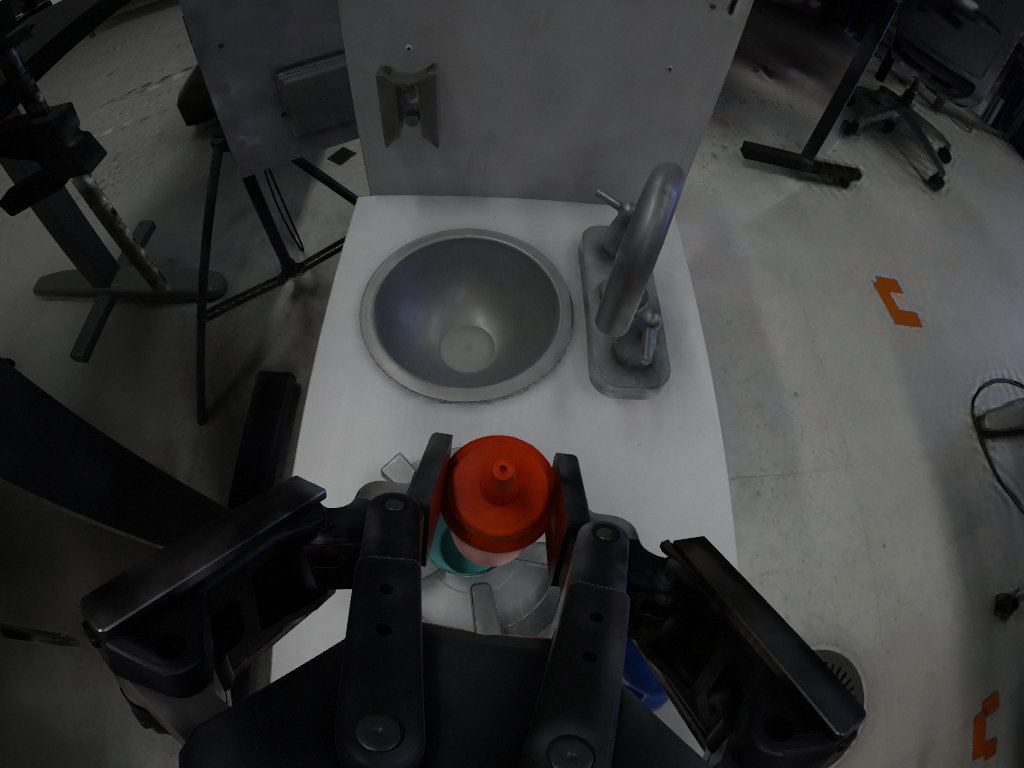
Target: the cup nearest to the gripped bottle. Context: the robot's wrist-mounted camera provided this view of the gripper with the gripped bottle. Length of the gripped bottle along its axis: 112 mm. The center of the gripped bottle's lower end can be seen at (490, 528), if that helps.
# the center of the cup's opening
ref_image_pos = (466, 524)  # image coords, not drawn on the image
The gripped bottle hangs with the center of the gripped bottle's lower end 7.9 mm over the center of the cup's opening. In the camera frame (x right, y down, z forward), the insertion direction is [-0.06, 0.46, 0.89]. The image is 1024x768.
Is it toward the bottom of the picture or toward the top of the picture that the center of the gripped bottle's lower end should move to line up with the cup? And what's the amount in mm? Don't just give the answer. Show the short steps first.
Leading end at (490, 528), cup at (466, 524)
Gap along the axis ≈ 7.9 mm
Pushed straight in, it lands at (490, 531)
Its miss has a component of 6.5 px toward the bottom of the picture
Scale that way ≈ 2.08 px/mm
Offset = 6.5 / 2.08 = 3.1 mm
Answer: up, 3.1 mm
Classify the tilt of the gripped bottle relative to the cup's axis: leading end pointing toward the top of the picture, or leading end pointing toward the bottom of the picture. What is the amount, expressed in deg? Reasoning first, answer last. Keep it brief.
Leading end at (490, 528)
50 mm back along its center line: (494, 511)
If it were straight, that would be at (493, 501)
The difference has a component of 9.6 px toward the bottom of the picture
At about 2.7 px/mm, that's 9.6 / 2.7 = 3.6 mm
Its upper end leans asin(3.6 / 50) = 4° that way, so its leading end points toward the top of the picture
Answer: up, 4 deg
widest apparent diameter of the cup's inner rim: 99 px
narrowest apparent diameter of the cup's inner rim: 95 px
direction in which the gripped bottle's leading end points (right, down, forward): [-0.07, 0.40, 0.92]
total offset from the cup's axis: 11.3 mm
